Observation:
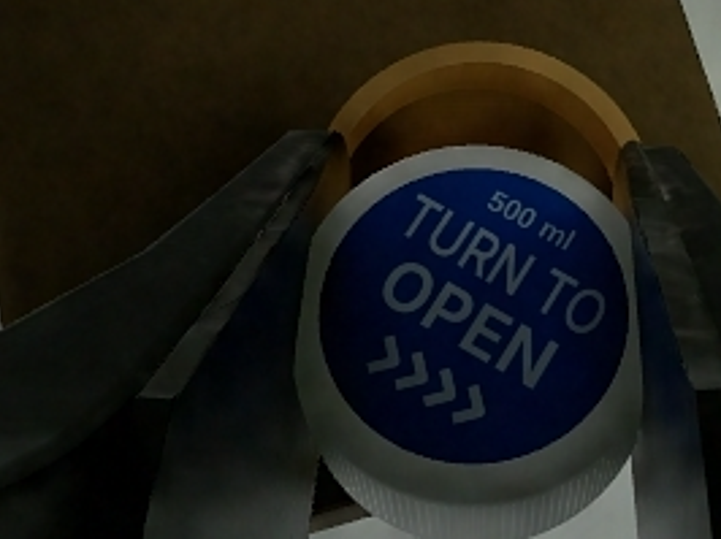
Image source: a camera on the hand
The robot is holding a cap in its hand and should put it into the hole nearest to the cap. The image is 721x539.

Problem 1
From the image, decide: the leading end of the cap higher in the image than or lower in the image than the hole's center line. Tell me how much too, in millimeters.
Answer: 19.7 mm lower
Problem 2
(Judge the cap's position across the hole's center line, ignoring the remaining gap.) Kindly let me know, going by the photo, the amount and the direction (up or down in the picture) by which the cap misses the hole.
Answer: Down, 19.7 mm
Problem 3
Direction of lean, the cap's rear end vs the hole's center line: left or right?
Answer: left
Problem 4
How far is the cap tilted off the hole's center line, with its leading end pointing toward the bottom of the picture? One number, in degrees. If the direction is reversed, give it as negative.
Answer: 9
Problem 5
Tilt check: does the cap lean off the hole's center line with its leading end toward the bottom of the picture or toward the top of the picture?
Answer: down
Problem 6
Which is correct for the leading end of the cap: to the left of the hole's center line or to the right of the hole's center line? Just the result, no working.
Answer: left
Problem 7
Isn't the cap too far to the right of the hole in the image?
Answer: No
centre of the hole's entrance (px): (484, 206)
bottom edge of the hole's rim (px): (483, 362)
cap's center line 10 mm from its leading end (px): (474, 329)
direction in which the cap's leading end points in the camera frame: [0.00, 0.51, 0.86]
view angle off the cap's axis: 18°
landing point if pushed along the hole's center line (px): (461, 398)
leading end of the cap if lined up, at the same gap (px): (501, 154)
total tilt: 11°
